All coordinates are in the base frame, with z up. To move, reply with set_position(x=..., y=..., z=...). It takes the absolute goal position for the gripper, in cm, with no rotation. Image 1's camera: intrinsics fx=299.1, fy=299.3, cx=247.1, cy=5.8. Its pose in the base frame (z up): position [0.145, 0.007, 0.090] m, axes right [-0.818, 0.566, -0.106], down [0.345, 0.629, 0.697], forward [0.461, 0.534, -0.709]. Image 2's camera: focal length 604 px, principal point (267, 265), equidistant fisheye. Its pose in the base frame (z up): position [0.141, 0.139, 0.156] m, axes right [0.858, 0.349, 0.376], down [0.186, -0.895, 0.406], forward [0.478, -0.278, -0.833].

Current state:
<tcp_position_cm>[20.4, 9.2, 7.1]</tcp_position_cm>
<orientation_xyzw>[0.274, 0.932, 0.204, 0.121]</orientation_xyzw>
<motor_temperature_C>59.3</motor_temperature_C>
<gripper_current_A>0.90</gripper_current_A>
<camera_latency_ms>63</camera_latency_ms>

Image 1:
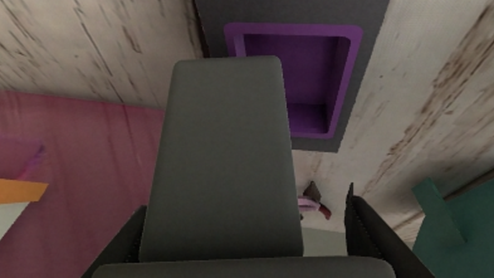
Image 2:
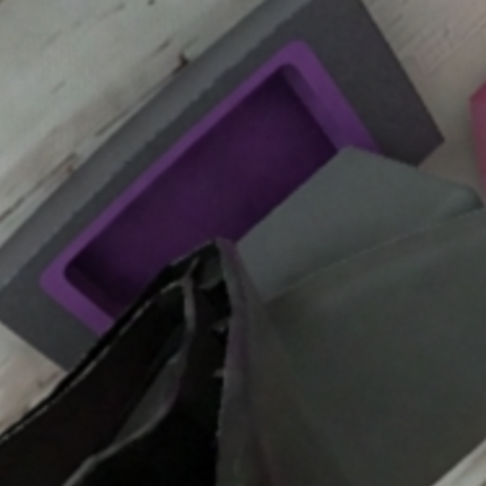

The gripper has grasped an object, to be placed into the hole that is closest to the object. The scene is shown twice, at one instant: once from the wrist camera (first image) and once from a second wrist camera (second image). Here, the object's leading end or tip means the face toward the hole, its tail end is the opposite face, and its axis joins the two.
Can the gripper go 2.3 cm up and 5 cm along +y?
set_position(x=20.4, y=14.2, z=9.4)
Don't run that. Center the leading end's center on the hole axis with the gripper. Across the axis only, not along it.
set_position(x=18.5, y=10.3, z=7.1)
